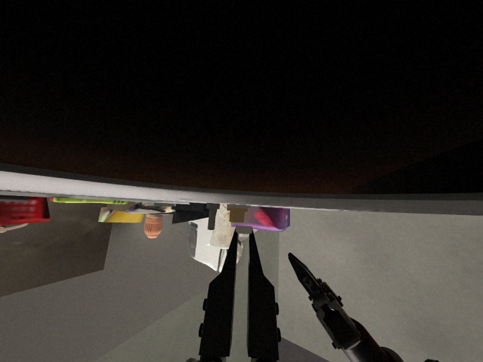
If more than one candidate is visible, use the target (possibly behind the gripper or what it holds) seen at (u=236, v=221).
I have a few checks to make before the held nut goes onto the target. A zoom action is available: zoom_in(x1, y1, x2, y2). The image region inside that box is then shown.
zoom_in(200, 180, 300, 280)
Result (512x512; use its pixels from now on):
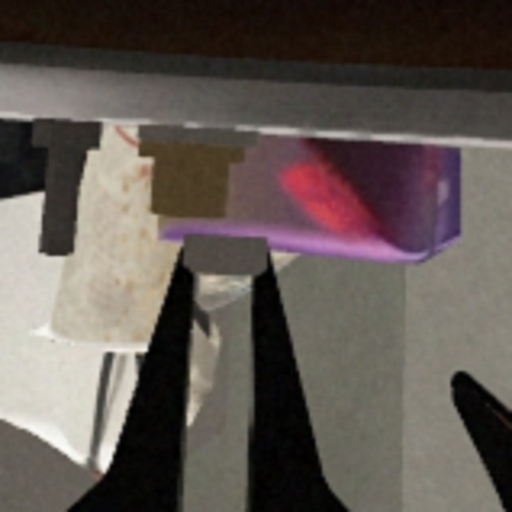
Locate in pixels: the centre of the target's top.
(188, 214)
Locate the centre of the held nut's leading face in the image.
(225, 236)
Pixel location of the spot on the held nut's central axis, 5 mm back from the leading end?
(224, 273)
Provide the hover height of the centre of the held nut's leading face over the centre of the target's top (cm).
0.35 cm
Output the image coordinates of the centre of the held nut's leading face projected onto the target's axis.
(186, 241)
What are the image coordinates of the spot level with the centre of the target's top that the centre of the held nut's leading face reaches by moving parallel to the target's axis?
(227, 210)
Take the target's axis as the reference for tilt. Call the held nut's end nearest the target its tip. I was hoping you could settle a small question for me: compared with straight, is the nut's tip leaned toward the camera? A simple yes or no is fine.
No
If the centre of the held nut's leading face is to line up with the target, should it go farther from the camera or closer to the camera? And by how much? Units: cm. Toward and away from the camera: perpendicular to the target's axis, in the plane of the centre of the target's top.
Can't tell exactly from this view: probably between 1.20 cm closer and 0.40 cm farther. A closer look or another angle would help.
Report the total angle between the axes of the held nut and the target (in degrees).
8°
